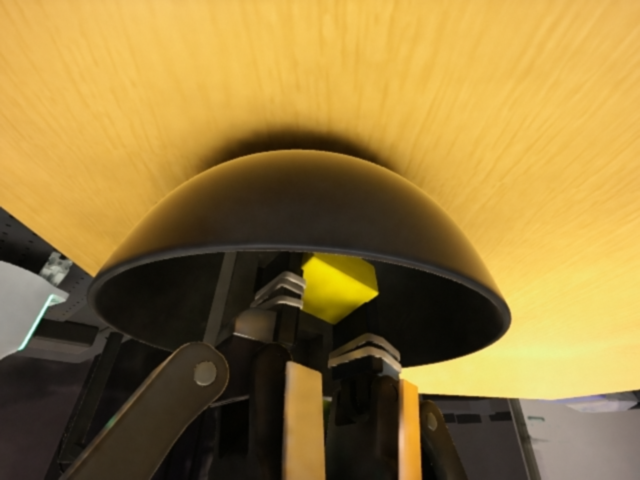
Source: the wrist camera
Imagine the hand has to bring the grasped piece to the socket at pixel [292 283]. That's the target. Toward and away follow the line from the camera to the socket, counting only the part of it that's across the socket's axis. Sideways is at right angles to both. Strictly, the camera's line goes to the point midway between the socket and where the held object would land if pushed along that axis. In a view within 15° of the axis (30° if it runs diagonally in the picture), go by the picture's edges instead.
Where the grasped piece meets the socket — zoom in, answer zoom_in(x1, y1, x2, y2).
zoom_in(160, 200, 350, 390)
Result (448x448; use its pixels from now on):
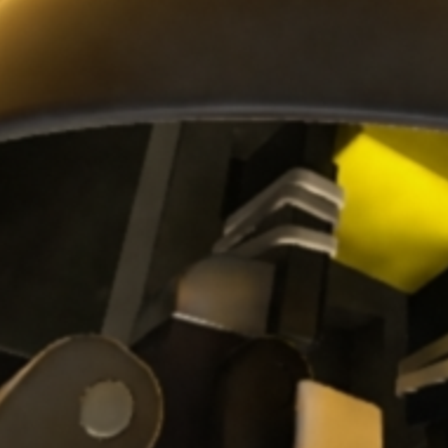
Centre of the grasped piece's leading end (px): (343, 229)
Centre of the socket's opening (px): (312, 196)
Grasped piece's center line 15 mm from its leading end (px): (394, 187)
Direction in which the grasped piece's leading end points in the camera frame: [-0.61, 0.59, 0.53]
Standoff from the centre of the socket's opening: 14.7 mm
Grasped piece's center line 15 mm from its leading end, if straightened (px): (386, 202)
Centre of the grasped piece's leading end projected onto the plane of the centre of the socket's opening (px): (307, 252)
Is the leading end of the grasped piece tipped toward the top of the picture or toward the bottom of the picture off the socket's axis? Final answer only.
Down
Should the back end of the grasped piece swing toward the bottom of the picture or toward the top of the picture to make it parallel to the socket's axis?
Down
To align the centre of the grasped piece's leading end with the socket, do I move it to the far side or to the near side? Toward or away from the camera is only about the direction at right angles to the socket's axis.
Far side
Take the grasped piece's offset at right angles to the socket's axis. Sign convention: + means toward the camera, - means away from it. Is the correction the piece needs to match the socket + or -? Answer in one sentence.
The correction is -.
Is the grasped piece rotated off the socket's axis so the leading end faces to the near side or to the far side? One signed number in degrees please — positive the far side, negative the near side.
-15
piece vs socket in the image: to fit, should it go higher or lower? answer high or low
high
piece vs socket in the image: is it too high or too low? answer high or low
low
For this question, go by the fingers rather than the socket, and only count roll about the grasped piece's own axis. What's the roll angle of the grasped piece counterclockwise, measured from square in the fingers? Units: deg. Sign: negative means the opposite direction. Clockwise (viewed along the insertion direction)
-5
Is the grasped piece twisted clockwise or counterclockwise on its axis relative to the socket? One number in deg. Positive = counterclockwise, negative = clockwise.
-7
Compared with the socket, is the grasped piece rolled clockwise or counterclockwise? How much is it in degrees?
Clockwise, 7 deg
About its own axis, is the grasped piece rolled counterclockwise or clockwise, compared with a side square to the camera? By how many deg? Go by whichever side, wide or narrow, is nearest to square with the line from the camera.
Counterclockwise, 36 deg
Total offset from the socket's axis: 12.1 mm
